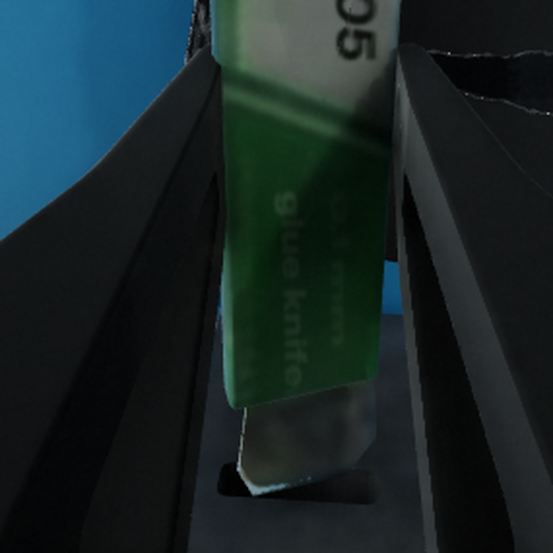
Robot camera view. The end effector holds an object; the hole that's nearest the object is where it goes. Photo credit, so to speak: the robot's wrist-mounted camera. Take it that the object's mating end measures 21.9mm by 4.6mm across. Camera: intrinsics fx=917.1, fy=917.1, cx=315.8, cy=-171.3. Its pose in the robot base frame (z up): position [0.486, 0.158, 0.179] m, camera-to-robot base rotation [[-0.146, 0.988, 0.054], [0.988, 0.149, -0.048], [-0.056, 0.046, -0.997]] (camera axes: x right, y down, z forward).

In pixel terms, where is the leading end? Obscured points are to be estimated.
[303, 486]
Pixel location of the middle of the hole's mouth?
[301, 483]
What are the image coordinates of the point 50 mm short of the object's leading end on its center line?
[310, 189]
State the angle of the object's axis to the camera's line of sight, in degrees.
37°
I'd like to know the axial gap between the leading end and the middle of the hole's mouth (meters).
0.0010 m
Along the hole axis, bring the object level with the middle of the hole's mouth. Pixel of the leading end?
[303, 492]
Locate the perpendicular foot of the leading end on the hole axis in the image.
[301, 476]
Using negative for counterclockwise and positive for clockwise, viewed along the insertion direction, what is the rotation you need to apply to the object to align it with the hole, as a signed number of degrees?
+22°
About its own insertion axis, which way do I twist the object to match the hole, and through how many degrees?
Clockwise, through 22 degrees.
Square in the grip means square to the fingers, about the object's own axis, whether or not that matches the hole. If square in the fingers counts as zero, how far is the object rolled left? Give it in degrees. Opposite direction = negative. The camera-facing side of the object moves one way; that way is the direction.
-19
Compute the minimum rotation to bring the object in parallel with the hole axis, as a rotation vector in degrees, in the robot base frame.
[2, -14, 1]
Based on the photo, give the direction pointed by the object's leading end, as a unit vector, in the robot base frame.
[0.96, 0.11, -0.25]
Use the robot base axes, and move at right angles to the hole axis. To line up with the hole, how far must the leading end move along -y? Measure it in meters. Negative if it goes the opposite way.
0.0005
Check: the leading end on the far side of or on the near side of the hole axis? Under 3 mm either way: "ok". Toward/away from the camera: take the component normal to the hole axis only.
ok
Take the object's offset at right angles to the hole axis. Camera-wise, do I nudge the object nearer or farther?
farther
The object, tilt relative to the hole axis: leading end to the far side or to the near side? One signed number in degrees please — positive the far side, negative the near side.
14
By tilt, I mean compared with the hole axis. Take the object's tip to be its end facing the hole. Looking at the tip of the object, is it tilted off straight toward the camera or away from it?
Away
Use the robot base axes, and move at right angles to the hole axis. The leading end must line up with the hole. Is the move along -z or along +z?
-z
